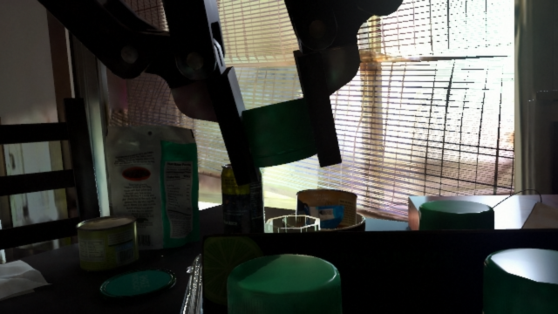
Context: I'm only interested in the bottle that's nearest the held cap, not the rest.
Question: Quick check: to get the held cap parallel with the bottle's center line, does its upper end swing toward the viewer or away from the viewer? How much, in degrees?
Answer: away, 3°
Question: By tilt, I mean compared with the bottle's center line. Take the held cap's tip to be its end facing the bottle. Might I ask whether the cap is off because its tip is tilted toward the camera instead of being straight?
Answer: No
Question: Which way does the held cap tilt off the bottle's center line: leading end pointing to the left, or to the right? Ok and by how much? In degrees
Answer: right, 10°
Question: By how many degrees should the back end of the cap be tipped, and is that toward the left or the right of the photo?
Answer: 10°, toward the right.
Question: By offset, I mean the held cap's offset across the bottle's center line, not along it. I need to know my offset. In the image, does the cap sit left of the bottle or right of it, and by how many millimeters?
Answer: Left of it, 1.9 mm
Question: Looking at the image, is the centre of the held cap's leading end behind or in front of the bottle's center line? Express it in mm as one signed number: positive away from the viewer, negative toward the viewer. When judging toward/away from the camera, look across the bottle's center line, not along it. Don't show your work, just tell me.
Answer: 1.2
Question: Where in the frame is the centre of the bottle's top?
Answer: (292, 221)
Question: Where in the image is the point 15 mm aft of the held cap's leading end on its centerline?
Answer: (275, 117)
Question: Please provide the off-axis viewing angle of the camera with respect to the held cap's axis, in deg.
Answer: 82°
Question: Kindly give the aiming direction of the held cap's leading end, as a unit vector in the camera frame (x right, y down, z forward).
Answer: [0.21, 0.97, 0.13]
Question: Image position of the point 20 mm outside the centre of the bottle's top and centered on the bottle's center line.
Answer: (290, 165)
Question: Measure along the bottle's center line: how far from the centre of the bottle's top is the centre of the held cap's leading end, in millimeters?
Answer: 22.4 mm
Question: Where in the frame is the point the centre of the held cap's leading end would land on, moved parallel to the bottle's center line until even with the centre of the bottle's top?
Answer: (287, 221)
